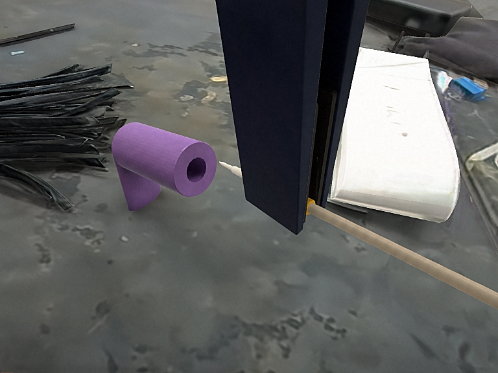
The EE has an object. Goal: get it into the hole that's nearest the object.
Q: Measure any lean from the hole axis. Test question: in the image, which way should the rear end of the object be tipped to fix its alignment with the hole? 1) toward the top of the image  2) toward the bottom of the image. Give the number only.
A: 1

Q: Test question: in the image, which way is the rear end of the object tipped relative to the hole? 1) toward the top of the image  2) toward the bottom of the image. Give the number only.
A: 2

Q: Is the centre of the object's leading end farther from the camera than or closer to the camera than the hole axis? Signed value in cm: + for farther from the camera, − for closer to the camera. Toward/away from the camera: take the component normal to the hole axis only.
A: 0.6

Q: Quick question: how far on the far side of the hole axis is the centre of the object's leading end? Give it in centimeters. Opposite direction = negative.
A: 0.6

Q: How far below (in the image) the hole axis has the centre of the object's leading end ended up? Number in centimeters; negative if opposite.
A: -0.7

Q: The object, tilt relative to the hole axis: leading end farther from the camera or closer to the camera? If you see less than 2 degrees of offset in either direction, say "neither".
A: Farther

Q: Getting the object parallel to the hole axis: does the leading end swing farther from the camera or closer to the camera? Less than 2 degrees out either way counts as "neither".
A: Closer
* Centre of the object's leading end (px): (219, 162)
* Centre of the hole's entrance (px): (196, 170)
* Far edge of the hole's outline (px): (205, 172)
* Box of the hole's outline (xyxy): [186, 157, 206, 182]
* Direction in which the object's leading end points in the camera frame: [-0.70, -0.37, 0.62]
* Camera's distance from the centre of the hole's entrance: 14.8 cm
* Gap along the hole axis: 0.6 cm
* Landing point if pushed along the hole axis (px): (210, 159)
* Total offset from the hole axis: 0.9 cm
